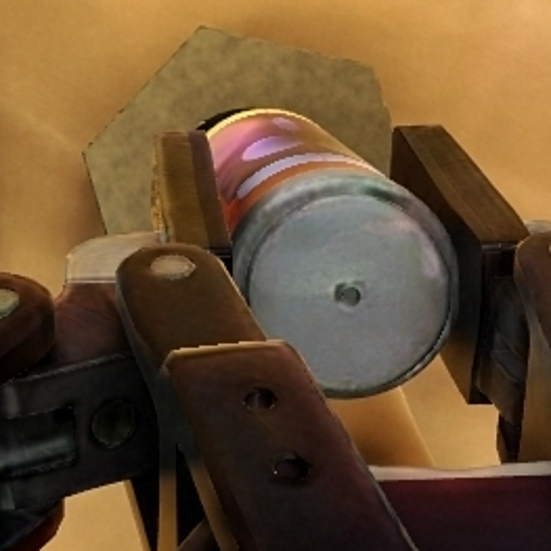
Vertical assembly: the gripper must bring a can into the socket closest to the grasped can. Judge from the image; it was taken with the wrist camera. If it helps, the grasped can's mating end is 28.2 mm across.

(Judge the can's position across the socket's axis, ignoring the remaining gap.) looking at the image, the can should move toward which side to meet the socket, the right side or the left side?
the left side
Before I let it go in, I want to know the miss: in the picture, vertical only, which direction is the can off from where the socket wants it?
Up
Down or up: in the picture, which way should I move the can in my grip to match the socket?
down
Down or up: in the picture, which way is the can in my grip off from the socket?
up
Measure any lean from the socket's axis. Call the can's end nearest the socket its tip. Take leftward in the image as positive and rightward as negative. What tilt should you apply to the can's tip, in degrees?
-8°
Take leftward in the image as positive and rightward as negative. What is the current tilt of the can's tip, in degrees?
8°
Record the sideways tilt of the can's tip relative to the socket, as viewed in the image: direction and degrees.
Left, 8°
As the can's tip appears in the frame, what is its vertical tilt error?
Tip tilted up
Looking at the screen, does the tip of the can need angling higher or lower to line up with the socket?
Lower
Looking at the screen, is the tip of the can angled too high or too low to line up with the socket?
Too high
